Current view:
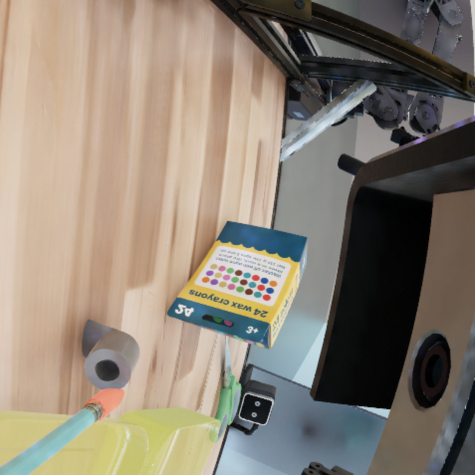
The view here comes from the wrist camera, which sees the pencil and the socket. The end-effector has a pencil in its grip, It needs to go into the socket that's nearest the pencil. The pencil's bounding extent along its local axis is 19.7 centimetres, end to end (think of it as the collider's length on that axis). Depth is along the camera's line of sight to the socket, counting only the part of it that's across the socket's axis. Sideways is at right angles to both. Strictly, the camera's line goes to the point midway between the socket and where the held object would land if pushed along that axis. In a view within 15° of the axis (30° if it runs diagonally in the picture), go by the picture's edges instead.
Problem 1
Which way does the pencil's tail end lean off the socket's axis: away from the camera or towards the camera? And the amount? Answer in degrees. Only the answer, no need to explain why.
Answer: towards, 6°
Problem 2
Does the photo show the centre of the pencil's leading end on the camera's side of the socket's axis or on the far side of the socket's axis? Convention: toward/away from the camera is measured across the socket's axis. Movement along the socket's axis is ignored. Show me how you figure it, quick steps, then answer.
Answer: Leading end at [116, 393], socket at [107, 370]
Gap along the axis ≈ 6.3 mm
Pushed straight in, it lands at [119, 386]
Its miss has a component of 8.9 px away from the camera
Scale that way ≈ 1.79 px/mm
Offset = 8.9 / 1.79 = 5.0 mm
Answer: far side
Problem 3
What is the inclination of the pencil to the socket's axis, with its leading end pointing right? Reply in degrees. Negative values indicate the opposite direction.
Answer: +13
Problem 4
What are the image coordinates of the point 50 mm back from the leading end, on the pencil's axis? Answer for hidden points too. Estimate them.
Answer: [63, 434]
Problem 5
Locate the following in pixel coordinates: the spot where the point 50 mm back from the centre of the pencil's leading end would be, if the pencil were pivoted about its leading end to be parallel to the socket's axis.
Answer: [83, 459]
